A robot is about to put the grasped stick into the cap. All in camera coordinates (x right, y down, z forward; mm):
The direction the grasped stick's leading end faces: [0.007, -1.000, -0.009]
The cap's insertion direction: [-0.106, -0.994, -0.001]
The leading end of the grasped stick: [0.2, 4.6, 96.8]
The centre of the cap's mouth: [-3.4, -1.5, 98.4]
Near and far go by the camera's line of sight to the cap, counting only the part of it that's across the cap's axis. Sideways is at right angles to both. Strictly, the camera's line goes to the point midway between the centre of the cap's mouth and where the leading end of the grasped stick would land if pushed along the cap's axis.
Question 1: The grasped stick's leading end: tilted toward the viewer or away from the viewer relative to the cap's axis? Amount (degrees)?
toward, 1°
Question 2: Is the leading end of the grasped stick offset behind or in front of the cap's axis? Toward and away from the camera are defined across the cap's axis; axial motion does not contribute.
in front
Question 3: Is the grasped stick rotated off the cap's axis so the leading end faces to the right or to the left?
right
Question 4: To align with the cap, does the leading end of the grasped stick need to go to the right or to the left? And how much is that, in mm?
left, 2.9 mm
